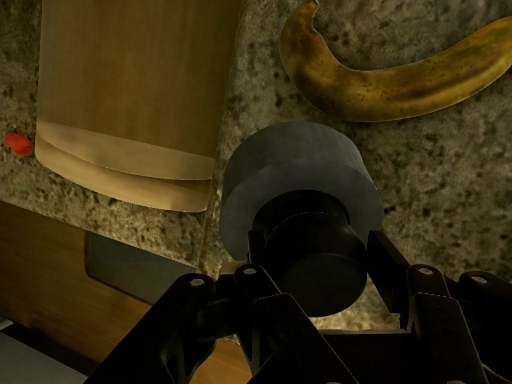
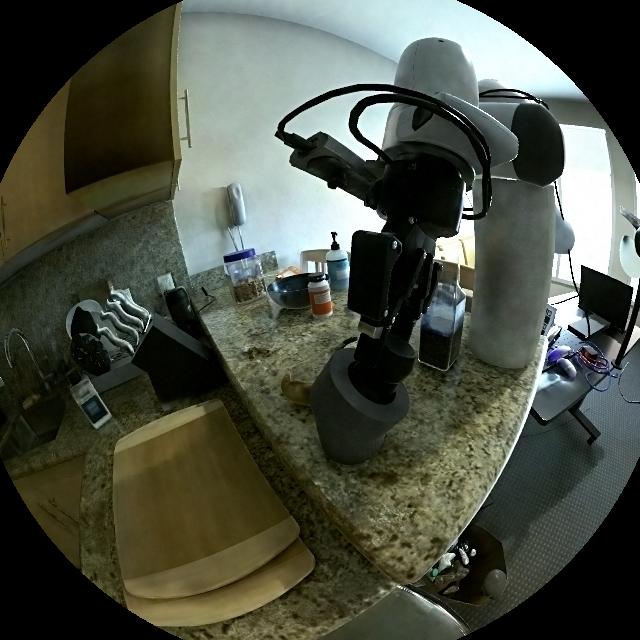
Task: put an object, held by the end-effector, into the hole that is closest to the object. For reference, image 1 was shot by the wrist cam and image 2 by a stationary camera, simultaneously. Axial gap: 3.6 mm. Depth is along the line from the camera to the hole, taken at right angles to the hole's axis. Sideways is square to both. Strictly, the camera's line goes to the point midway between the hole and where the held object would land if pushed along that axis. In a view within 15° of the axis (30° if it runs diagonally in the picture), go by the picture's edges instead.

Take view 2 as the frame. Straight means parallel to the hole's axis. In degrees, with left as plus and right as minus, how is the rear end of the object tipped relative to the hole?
+6.4°
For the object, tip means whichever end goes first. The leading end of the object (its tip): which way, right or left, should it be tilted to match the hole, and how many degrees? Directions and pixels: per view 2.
Left, 6.4°
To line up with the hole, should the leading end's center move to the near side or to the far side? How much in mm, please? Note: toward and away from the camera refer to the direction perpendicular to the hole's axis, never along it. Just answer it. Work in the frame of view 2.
near side, 2.5 mm
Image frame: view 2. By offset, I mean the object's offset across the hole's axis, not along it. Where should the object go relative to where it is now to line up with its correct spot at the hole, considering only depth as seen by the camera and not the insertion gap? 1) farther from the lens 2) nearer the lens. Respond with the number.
2
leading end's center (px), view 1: (305, 232)
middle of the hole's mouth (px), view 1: (300, 229)
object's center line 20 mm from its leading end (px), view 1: (311, 255)
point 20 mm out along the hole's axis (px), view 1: (305, 254)
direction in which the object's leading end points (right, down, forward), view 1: [-0.02, -0.50, 0.86]
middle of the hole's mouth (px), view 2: (372, 381)
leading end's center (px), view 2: (375, 377)
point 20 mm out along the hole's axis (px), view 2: (384, 367)
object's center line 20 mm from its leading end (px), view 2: (385, 362)
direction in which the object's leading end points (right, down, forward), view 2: [-0.36, 0.83, 0.41]
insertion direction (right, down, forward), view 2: [-0.44, 0.77, 0.47]
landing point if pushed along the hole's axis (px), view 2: (373, 379)
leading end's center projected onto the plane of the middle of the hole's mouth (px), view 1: (304, 227)
